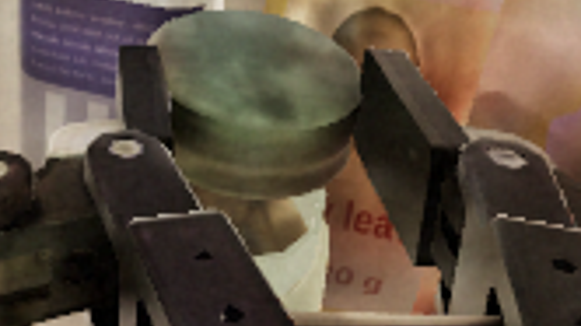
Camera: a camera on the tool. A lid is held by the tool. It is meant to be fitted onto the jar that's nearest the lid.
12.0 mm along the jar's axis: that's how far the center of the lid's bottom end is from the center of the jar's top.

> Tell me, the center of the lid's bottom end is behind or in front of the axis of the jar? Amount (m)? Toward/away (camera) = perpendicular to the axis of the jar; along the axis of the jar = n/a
0.0054 m behind
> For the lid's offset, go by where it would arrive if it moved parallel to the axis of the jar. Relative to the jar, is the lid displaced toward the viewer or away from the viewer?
Away from the viewer
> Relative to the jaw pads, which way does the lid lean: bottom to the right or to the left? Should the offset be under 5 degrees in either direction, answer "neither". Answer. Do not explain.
neither
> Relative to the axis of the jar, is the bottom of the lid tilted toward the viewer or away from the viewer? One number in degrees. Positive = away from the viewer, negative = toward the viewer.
-8
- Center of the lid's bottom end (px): [240, 126]
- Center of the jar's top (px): [231, 186]
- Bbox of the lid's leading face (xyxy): [134, 67, 350, 200]
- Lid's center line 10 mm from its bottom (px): [247, 85]
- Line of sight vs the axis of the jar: 44 degrees
